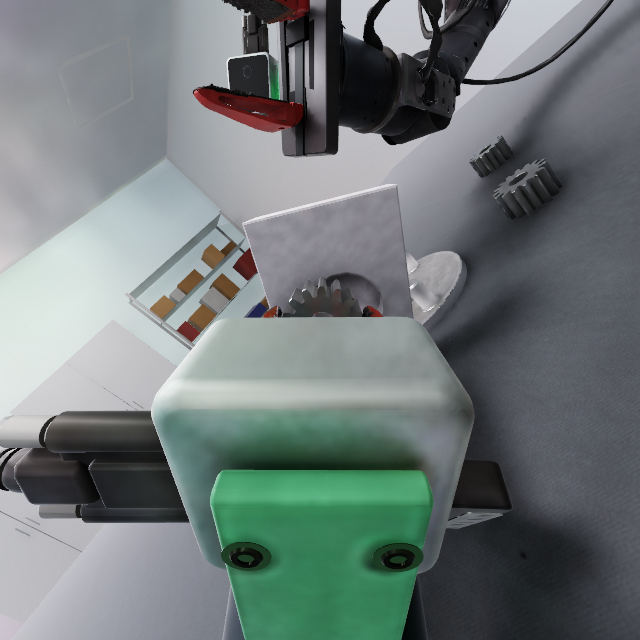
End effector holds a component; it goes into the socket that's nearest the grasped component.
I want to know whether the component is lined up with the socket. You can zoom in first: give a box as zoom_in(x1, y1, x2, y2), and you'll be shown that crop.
zoom_in(190, 220, 410, 440)
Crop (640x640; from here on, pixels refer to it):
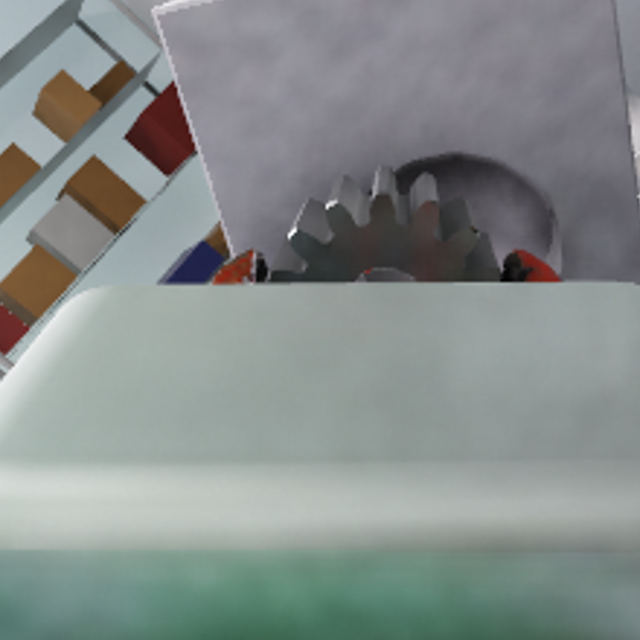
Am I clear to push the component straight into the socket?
No. Swing the component's back end 6° away from the camera, pivoting on its leading end. Shift the component 13.7 mm right. Then slide it straight in.
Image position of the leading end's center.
(387, 269)
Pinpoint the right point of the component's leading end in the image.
(492, 268)
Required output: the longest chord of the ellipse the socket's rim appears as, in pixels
216 px
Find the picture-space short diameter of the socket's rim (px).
199 px
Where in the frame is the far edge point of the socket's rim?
(452, 353)
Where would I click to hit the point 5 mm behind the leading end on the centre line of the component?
(386, 276)
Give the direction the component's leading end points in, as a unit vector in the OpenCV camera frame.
[0.03, -0.31, 0.95]
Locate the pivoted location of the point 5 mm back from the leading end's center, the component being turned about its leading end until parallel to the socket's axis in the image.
(386, 279)
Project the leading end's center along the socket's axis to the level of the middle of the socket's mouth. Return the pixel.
(388, 253)
